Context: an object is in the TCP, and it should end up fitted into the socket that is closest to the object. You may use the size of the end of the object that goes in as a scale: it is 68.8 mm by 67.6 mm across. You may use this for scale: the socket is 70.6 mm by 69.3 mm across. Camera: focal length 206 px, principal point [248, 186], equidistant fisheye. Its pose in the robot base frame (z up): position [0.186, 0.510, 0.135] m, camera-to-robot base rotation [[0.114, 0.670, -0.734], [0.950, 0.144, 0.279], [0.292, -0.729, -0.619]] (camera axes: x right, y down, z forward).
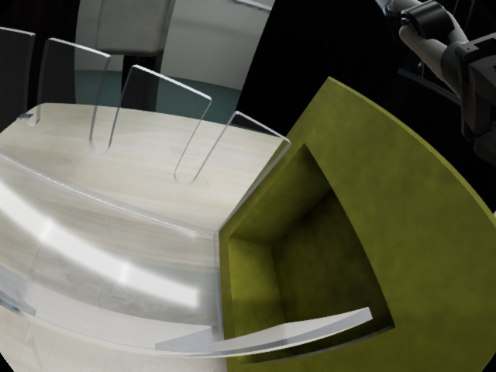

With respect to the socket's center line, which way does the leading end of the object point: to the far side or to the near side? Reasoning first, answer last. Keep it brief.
Leading end at [255, 259]
50 mm back along its center line: [114, 224]
If it were straight, that would be at [115, 226]
The difference has a component of 1.7 px to the near side
At about 0.5 px/mm, that's 1.7 / 0.5 = 3.4 mm
Its tail end leans asin(3.4 / 50) = 4° that way, so its leading end points to the far side
=> far side
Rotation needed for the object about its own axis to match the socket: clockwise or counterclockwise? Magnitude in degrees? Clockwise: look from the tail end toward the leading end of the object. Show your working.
Across its leading end, its midline runs from [244, 196] to [272, 350]
Matched to the socket, that would run from [244, 195] to [272, 350]
So it's rolled about 0°
=> 0°
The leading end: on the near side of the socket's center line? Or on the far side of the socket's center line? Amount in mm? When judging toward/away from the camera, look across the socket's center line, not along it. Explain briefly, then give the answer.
Leading end at [255, 259], socket at [272, 266]
Gap along the axis ≈ 5.7 mm
Pushed straight in, it lands at [268, 261]
Its miss has a component of 4.7 px to the far side
Scale that way ≈ 1.51 px/mm
Offset = 4.7 / 1.51 = 3.1 mm
=> far side, 3.1 mm
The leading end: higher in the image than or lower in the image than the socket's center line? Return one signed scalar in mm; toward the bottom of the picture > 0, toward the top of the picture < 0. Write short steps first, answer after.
Leading end at [255, 259], socket at [272, 266]
Gap along the axis ≈ 5.7 mm
Pushed straight in, it lands at [268, 261]
Its miss has a component of 4.5 px toward the top of the picture
Scale that way ≈ 2.59 px/mm
Offset = 4.5 / 2.59 = 1.7 mm
=> -1.7
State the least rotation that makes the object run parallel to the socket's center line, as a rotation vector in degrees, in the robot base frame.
[4, 0, -1]
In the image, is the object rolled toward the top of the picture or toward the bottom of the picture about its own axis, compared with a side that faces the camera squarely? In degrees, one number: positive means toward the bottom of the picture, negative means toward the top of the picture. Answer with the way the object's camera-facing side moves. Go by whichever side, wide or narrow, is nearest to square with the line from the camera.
-33
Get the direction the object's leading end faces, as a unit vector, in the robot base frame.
[-0.02, 0.96, -0.27]
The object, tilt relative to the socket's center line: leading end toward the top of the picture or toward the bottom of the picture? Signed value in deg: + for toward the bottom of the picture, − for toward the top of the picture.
1
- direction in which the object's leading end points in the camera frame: [0.83, 0.33, 0.45]
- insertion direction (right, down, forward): [0.87, 0.30, 0.40]
